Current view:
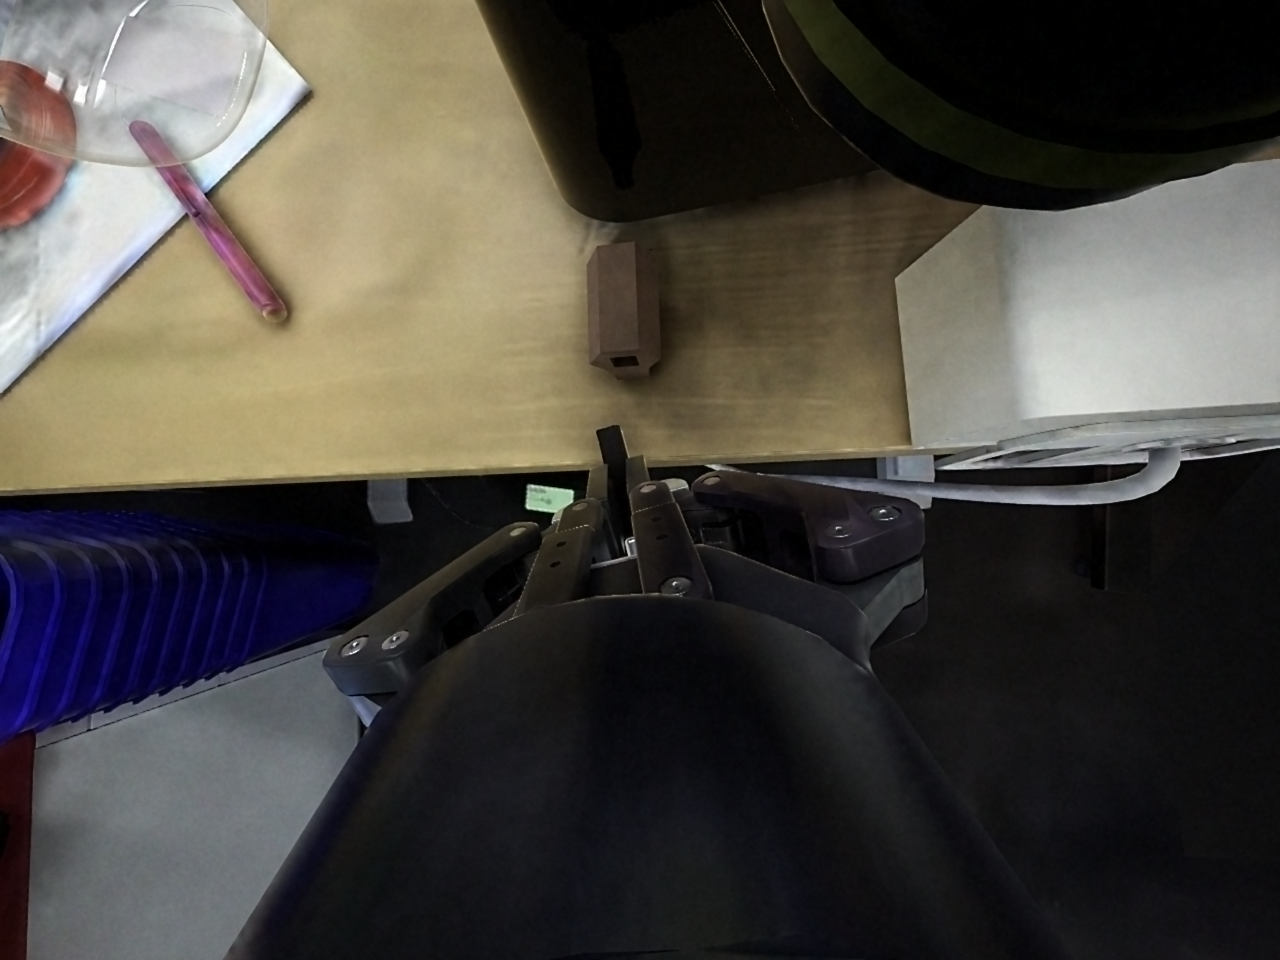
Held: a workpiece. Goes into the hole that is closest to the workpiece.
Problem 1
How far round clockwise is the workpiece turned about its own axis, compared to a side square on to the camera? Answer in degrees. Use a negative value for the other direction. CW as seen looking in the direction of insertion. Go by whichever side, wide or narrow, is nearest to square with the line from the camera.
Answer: -5
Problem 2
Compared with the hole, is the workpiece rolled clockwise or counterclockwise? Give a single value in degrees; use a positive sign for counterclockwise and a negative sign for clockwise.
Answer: -3
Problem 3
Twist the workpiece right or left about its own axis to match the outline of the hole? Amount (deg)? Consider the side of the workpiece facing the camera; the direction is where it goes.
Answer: 3° left
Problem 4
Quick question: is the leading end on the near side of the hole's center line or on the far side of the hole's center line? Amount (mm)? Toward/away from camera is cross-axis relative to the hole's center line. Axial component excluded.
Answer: 6.1 mm to the near side
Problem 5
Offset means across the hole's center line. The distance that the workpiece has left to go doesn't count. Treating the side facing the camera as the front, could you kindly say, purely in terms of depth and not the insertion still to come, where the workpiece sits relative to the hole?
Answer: In front of it
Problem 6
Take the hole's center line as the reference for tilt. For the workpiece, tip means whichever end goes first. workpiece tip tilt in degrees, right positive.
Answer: -12
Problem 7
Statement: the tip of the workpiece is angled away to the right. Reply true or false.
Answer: false
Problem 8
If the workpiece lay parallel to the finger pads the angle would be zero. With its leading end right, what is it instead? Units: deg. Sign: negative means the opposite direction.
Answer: -1
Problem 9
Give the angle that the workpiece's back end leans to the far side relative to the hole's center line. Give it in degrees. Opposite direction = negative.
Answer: -5
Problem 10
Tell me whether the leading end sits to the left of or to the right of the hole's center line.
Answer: left
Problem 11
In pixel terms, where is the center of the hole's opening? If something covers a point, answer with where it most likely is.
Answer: (624,361)
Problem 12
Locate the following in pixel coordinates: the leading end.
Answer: (608,429)
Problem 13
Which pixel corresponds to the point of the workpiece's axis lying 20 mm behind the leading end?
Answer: (621,478)
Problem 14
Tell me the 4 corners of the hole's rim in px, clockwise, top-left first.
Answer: (608,357), (635,355), (639,365), (614,367)
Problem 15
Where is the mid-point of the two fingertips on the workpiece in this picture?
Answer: (623,483)
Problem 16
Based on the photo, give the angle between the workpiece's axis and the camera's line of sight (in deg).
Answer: 74
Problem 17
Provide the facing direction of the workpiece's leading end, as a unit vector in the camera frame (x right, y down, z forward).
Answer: [-0.25, -0.95, 0.16]
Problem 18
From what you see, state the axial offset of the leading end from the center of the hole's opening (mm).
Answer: 29.6
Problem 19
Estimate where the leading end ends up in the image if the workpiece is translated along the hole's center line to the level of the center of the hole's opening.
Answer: (606,357)
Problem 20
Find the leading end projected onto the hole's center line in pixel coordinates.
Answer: (627,432)
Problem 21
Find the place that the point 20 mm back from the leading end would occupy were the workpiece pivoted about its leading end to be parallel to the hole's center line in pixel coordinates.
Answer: (610,480)
